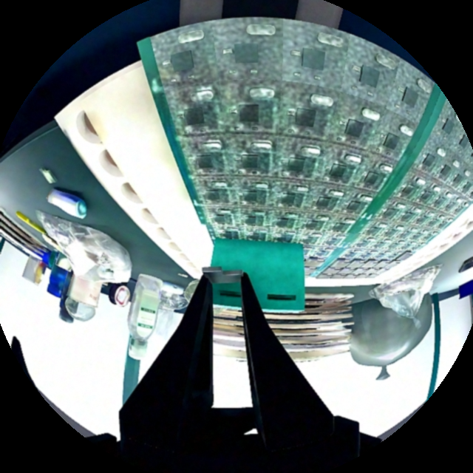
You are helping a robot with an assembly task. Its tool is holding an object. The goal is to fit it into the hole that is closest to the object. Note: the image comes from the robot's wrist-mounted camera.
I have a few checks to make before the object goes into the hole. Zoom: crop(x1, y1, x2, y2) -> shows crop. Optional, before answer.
crop(180, 220, 280, 320)
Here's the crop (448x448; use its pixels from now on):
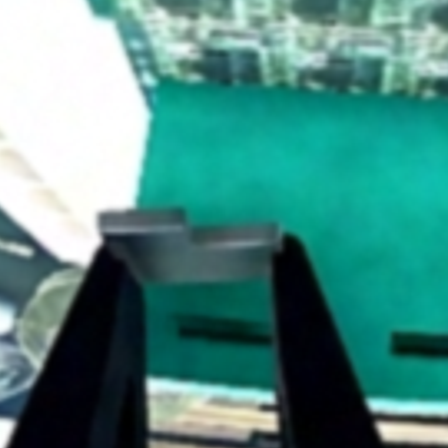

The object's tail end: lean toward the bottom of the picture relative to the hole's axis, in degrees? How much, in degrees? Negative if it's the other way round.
-2

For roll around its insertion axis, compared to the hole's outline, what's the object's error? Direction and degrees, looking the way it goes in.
Counterclockwise 9°

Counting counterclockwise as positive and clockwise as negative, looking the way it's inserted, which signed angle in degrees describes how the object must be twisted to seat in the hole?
-9°

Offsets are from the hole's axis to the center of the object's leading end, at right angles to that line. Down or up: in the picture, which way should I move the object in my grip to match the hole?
down

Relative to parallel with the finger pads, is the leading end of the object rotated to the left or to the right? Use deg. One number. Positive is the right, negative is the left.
0

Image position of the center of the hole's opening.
(230, 330)

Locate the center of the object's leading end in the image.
(204, 273)

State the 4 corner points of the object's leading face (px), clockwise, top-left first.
(129, 267), (279, 260), (280, 278), (129, 285)

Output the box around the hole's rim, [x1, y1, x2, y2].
[163, 312, 298, 348]

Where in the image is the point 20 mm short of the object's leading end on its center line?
(188, 218)

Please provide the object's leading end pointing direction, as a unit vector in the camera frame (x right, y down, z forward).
[0.02, 0.51, 0.86]

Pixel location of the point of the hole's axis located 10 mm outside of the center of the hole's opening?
(225, 318)

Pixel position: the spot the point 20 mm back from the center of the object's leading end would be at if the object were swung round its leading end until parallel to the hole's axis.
(182, 224)

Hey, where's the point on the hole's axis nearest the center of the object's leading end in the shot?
(216, 299)

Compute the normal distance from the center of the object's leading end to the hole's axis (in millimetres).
4 mm
